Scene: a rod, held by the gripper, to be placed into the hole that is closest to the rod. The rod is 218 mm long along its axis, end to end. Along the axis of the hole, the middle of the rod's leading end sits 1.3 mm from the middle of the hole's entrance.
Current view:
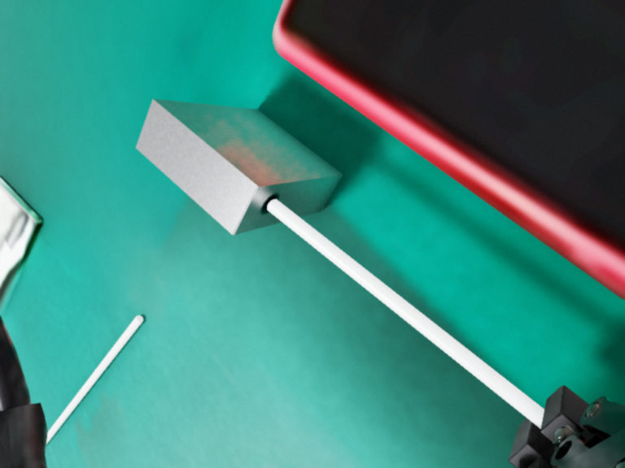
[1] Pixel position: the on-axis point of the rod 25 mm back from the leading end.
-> (329, 250)
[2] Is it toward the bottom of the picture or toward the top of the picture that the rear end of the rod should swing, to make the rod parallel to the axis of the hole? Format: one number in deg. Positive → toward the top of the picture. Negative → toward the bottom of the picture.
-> -1
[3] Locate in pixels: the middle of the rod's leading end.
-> (270, 203)
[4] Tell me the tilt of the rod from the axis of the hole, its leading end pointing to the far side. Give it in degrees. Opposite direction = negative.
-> -1
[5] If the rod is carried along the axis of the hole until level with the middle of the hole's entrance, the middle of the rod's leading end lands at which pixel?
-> (267, 201)
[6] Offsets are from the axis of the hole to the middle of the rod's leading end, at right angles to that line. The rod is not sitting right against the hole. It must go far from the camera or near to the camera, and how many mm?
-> Far from the camera, by 2.5 mm.
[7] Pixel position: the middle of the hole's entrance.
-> (269, 203)
